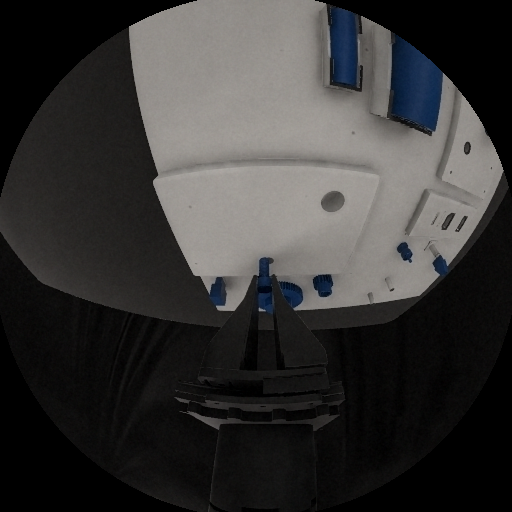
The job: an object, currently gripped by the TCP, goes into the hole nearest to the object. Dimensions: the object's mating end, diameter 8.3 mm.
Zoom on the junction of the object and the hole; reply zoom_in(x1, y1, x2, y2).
zoom_in(230, 220, 330, 320)
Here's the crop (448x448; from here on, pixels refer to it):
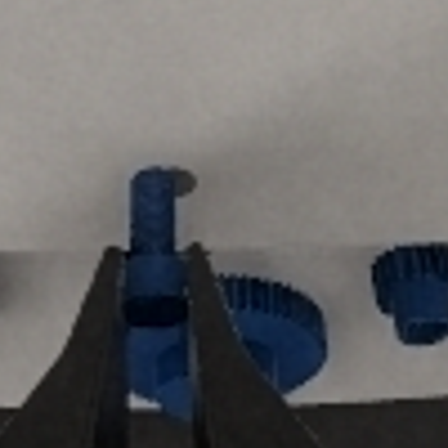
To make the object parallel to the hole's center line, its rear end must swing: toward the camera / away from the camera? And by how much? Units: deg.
Toward, 2.0°
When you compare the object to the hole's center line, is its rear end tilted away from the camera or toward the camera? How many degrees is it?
Away, 2.0°
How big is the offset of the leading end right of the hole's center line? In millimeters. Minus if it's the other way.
-3.8
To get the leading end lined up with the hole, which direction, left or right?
Right
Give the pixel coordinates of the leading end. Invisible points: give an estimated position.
(153, 180)
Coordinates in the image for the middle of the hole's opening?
(173, 183)
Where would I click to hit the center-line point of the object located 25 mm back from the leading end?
(154, 295)
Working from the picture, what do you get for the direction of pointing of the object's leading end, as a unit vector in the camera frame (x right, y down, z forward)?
[0.02, -0.77, 0.64]
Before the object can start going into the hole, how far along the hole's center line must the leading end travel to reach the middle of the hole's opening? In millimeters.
0.6 mm
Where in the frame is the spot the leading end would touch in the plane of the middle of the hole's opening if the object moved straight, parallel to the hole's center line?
(153, 178)
